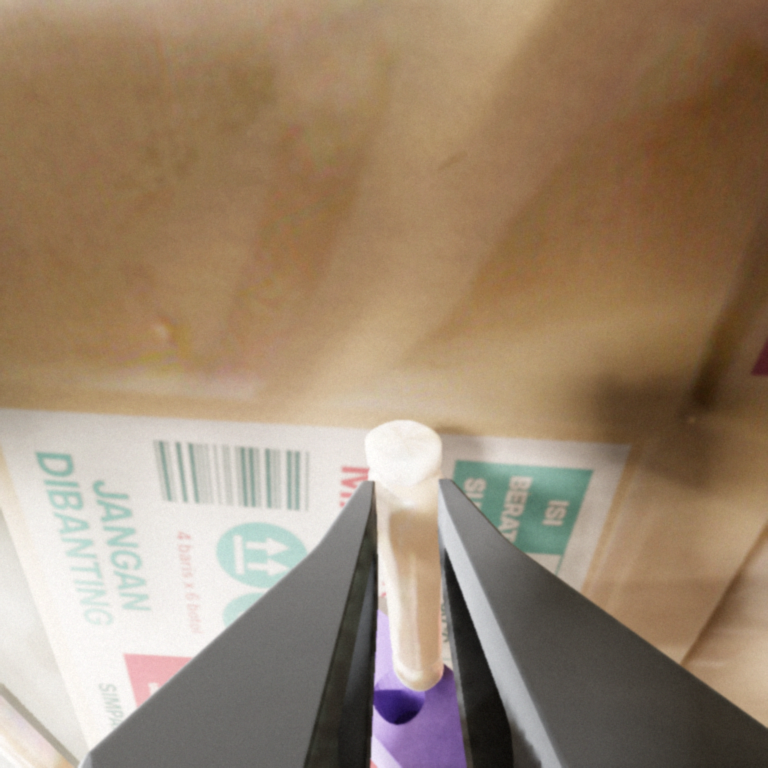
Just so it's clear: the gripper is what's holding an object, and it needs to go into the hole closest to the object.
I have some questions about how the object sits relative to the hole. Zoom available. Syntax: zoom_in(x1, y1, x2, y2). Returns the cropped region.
zoom_in(320, 538, 550, 768)
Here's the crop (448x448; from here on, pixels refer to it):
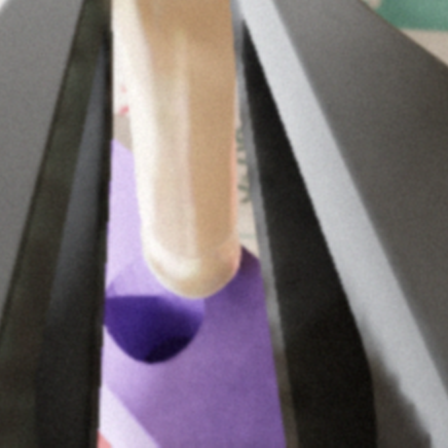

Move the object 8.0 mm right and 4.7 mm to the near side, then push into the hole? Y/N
No. That move goes the wrong way. Swing the object's tail end 7.9° left and 2.6° to the far side, pivoting on its leading end. Move the object 8.0 mm left and 4.7 mm to the near side. Then push it straight in.

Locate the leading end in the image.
(191, 251)

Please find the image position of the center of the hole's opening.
(152, 307)

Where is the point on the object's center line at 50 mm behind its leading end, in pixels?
(174, 13)

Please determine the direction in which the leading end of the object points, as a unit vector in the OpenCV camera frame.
[0.07, 0.87, 0.49]

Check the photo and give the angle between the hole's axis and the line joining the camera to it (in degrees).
31.7°

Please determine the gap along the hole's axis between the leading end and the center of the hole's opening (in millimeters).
1.5 mm

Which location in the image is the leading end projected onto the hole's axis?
(150, 301)

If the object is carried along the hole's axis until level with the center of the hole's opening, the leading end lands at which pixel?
(192, 256)

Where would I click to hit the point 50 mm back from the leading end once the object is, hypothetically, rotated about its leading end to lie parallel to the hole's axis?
(118, 17)
